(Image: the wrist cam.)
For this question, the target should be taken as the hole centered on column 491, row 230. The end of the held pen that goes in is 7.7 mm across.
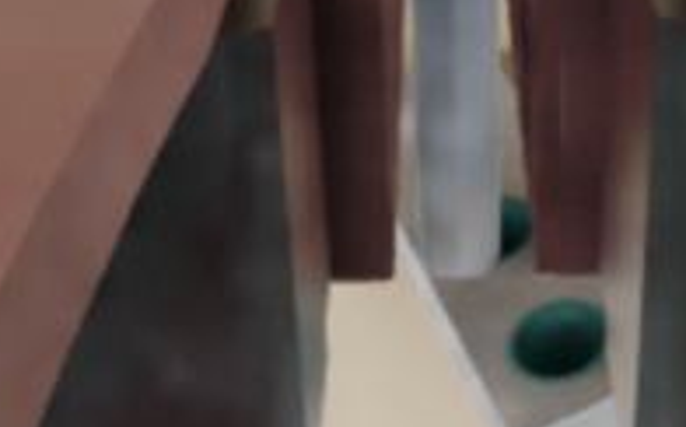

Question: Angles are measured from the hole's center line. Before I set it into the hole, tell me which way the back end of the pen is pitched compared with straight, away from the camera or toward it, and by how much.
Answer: Away from the camera by 2°
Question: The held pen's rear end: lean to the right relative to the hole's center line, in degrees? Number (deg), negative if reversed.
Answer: 16
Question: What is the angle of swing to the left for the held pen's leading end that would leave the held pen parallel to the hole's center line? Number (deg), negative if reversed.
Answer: -16
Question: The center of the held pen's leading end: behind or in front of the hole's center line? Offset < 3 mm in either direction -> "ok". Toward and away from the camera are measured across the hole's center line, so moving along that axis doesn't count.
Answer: In front
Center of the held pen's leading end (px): (460, 259)
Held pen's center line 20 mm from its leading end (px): (456, 78)
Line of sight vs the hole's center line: 50°
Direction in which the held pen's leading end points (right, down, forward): [0.02, 0.90, 0.44]
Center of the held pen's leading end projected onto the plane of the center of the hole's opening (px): (469, 284)
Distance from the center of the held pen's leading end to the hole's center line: 7 mm
